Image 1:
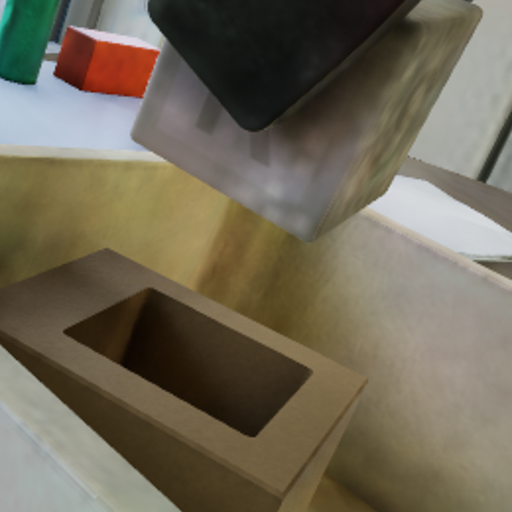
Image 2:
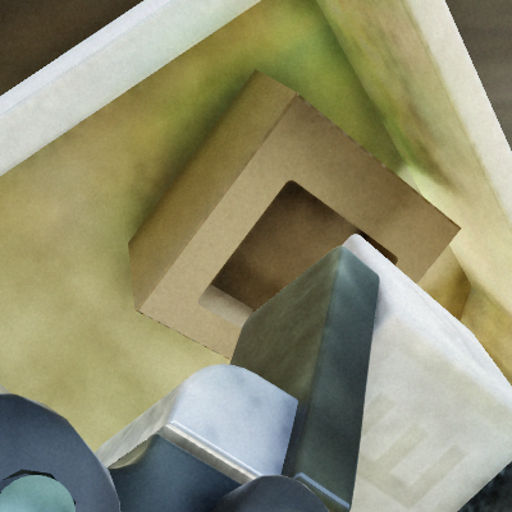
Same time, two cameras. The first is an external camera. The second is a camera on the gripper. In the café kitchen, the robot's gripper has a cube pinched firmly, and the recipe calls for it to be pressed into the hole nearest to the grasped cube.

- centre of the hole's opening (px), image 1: [194, 352]
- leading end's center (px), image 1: [260, 169]
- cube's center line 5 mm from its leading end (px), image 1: [274, 139]
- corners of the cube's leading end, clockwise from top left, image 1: [124, 139], [221, 107], [385, 196], [310, 248]
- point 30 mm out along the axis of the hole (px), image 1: [264, 176]
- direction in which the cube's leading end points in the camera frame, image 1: [-0.28, 0.81, 0.51]
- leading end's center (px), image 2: [356, 345]
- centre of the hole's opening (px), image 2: [302, 279]
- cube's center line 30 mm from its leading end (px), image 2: [397, 452]
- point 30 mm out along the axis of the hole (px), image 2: [347, 346]
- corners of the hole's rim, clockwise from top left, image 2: [289, 177], [400, 258], [312, 368], [195, 302]
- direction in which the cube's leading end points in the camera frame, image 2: [-0.18, -0.37, 0.91]
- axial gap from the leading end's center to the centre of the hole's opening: 30.5 mm
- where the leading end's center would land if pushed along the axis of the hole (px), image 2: [309, 277]
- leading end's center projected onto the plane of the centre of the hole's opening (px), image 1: [189, 347]

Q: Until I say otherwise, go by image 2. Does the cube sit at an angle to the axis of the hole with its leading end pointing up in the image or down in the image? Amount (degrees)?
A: down, 1°

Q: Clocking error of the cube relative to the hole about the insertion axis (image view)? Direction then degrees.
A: CW 4 deg

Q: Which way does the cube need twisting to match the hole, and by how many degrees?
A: Counterclockwise, 4°

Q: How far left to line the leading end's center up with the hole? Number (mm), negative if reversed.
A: 1.5

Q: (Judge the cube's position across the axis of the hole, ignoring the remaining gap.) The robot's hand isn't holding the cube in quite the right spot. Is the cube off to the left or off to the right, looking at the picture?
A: It's off to the right.

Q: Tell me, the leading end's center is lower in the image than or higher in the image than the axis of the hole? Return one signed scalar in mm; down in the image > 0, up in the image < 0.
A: -0.3

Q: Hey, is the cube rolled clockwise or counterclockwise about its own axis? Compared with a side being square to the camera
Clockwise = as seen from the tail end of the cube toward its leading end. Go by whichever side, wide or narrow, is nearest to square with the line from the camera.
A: counterclockwise

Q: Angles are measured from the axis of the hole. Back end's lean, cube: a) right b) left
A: b

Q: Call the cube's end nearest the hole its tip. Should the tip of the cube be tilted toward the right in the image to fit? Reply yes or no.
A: no

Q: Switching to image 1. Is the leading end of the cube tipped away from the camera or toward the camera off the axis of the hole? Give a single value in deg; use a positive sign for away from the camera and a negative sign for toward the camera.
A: 9

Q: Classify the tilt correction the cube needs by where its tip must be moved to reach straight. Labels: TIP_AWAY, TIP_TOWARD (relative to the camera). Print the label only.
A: TIP_TOWARD

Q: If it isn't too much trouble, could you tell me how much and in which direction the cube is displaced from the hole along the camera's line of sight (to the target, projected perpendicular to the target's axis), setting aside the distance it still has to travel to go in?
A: 1.2 mm away from the camera

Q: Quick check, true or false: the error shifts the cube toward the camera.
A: False

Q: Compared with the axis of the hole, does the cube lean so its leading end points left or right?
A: left
